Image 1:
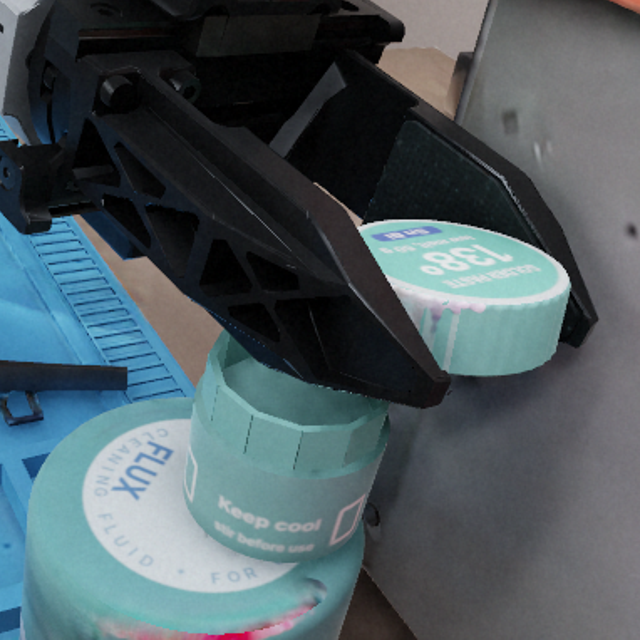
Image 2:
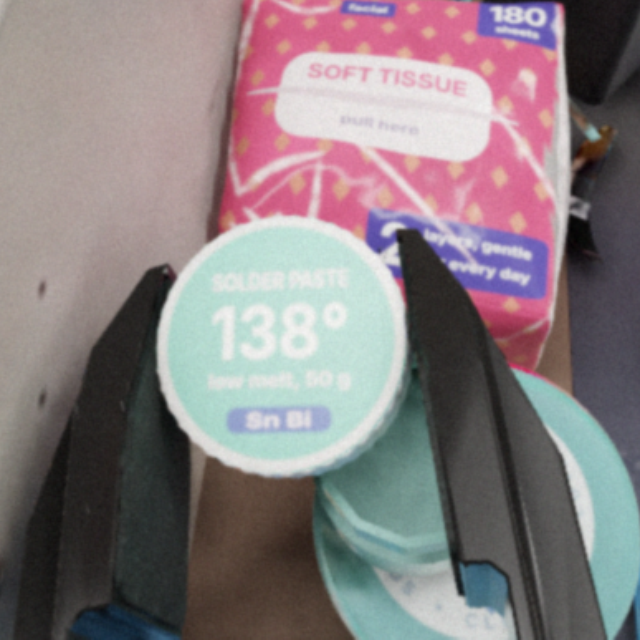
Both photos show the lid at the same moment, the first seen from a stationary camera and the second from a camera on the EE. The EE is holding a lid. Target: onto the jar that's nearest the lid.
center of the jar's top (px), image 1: (302, 368)
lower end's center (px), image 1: (441, 324)
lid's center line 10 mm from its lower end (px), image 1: (452, 269)
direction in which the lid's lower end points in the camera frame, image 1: [-0.11, 0.91, 0.39]
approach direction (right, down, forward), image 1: [-0.18, 0.81, 0.56]
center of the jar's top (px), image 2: (413, 439)
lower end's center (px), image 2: (293, 350)
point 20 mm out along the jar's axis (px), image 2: (414, 403)
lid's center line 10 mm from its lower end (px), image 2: (282, 340)
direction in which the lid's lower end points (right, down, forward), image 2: [0.13, 0.35, 0.93]
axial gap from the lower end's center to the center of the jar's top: 11.9 mm
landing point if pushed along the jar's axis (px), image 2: (301, 374)
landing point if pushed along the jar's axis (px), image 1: (423, 379)
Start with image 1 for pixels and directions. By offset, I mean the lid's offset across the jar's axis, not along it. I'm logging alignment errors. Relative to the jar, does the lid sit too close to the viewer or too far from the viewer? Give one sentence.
It sits too far from the viewer.
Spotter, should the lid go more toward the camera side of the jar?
Yes
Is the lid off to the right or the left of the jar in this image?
The right
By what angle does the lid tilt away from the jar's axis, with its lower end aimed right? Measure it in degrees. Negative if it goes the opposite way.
6
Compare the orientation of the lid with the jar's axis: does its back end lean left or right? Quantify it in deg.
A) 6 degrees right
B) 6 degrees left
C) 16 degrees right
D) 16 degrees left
B
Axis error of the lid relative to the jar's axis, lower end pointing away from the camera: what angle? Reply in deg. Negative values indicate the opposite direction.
-10
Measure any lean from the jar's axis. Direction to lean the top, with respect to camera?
Toward the camera.
